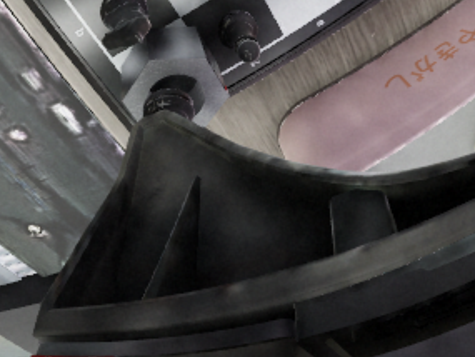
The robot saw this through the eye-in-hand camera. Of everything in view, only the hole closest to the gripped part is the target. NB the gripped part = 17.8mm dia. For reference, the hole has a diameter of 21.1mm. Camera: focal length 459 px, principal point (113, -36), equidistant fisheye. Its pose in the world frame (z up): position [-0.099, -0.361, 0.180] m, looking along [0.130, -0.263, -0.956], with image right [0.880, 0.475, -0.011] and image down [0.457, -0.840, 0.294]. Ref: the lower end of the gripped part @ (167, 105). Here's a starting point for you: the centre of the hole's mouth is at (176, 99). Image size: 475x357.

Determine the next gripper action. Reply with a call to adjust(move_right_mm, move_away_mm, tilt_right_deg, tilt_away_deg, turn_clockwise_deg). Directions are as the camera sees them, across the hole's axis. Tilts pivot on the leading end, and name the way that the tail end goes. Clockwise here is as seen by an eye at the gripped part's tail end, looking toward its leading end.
adjust(3.3, 0.8, 3, -12, 0)
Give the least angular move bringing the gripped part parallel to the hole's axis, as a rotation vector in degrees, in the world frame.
[-11, -5, 0]
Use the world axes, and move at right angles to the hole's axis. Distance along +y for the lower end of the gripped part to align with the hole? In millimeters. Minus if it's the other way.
2
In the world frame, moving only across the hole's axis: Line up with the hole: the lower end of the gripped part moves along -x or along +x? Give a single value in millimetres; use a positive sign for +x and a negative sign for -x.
3
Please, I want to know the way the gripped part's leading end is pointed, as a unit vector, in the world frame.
[-0.09, 0.19, -0.98]
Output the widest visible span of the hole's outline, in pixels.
59 px
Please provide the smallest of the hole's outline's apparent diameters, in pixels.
48 px
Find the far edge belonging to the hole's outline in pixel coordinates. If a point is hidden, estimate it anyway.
(180, 122)
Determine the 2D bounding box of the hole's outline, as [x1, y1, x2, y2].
[146, 74, 205, 123]
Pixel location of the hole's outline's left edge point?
(146, 104)
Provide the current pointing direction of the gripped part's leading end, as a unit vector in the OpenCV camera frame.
[0.02, -0.49, 0.87]
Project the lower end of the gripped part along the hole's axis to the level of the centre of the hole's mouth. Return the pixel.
(166, 99)
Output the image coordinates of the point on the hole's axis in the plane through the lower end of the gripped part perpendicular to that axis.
(177, 105)
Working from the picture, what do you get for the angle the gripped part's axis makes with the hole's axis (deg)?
12°
